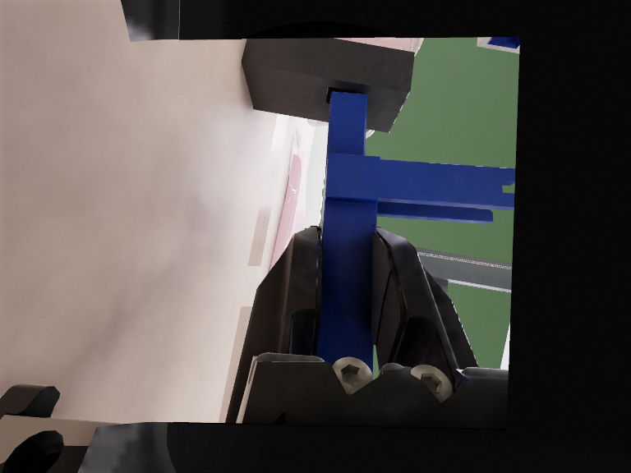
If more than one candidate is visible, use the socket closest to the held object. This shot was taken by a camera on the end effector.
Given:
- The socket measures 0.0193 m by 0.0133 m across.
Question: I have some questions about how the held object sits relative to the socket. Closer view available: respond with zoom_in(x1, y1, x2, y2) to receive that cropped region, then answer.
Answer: zoom_in(260, 10, 420, 170)
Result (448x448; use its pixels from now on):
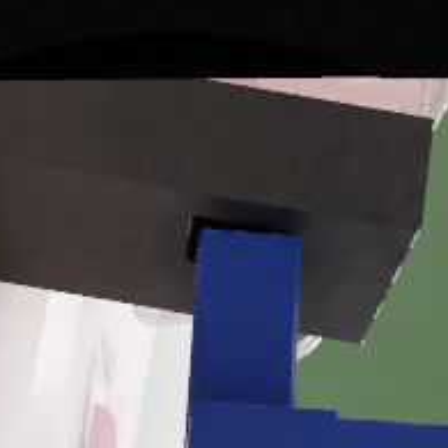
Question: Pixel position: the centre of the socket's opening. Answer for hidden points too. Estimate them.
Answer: (238,247)
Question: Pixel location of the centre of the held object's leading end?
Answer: (247,250)
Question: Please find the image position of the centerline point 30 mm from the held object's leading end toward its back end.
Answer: (239,401)
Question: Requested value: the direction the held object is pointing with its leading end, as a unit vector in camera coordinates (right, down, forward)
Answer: [0.07, -0.97, 0.23]
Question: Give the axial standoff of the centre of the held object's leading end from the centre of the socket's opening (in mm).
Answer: 3.5 mm
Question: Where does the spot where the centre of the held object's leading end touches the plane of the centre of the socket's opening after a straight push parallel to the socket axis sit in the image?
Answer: (250,234)
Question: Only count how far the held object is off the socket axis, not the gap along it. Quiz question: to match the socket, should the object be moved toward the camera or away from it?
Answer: Away from it
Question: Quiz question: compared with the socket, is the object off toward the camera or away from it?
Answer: Toward it
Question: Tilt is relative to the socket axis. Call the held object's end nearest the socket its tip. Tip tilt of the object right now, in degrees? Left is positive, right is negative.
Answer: +6°
